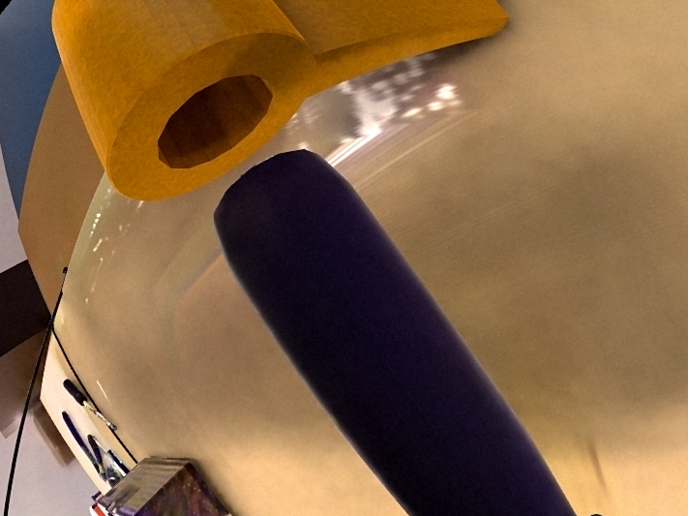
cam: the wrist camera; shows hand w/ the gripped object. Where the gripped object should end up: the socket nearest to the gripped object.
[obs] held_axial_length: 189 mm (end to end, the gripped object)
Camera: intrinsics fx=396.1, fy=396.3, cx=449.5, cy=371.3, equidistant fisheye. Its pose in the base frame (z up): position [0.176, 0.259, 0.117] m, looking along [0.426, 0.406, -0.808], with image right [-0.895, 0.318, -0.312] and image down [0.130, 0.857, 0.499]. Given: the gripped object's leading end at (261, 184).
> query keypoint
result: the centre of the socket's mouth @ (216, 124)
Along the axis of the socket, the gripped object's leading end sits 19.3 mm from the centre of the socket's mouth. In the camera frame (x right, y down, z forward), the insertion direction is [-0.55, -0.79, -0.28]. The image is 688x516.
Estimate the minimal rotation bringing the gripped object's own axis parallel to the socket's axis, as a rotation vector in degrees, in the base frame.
[-6, -2, -5]
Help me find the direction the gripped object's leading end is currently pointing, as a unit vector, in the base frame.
[0.35, -0.93, -0.10]
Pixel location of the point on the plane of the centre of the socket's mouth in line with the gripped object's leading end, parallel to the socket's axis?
(210, 104)
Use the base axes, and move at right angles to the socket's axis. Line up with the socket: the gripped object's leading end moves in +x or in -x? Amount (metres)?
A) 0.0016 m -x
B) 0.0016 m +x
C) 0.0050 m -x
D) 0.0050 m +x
D
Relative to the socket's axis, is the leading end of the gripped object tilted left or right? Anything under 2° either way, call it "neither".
neither
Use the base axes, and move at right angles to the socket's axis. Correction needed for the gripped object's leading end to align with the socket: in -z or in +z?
-z
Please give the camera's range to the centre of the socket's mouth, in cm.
8.2 cm
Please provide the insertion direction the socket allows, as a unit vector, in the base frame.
[0.27, -0.96, 0.00]
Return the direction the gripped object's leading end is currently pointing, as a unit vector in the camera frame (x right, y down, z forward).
[-0.57, -0.80, -0.15]
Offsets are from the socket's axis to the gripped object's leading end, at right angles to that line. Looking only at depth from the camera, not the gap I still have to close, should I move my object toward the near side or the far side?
Toward the far side.
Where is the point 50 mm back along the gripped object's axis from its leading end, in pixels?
(445, 444)
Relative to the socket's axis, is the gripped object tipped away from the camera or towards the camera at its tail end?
towards
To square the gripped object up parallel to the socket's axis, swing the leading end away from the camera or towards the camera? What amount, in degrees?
towards, 7°
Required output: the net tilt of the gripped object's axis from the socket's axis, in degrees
7°
